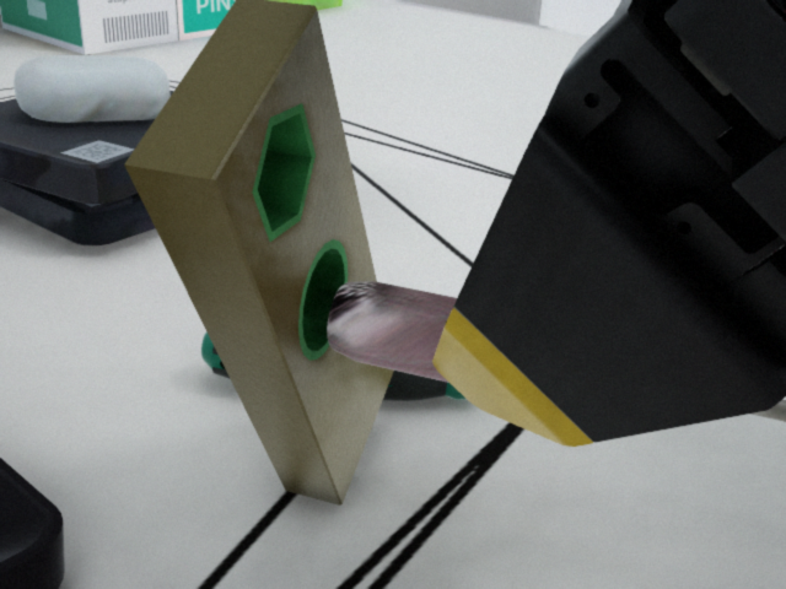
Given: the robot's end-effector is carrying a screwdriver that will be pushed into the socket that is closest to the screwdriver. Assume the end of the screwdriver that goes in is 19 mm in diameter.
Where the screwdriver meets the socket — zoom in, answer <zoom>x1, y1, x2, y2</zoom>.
<zoom>270, 220, 480, 430</zoom>
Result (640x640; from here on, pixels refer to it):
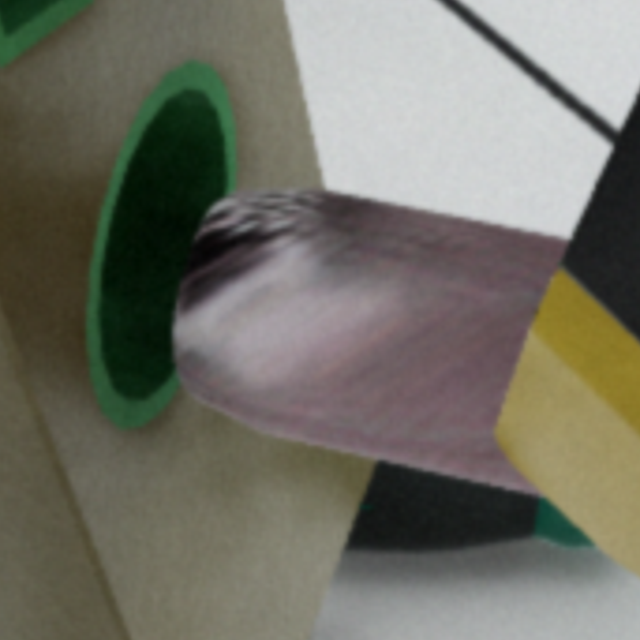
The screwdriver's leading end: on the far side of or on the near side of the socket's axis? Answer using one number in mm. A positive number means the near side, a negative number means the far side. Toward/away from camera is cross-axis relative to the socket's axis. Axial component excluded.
-4.3
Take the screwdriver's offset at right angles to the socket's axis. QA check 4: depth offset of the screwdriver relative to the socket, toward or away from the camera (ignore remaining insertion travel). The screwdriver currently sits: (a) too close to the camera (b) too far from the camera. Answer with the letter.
b
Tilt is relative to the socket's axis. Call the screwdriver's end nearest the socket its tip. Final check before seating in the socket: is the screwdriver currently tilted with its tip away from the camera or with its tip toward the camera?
It is tilted with its tip 2° toward the camera.
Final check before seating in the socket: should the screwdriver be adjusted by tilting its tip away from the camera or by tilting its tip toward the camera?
It should be adjusted by tilting its tip 2° away from the camera.
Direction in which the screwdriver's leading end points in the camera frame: [-0.95, -0.19, 0.25]
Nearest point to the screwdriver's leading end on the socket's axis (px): [184, 249]
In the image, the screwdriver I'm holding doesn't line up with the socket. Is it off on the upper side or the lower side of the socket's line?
lower
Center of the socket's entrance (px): [165, 245]
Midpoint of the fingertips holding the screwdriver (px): [594, 432]
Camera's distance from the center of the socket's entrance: 21.2 cm
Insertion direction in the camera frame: [-0.94, -0.19, 0.28]
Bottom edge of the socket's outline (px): [132, 403]
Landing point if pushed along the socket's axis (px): [177, 286]
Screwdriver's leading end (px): [195, 289]
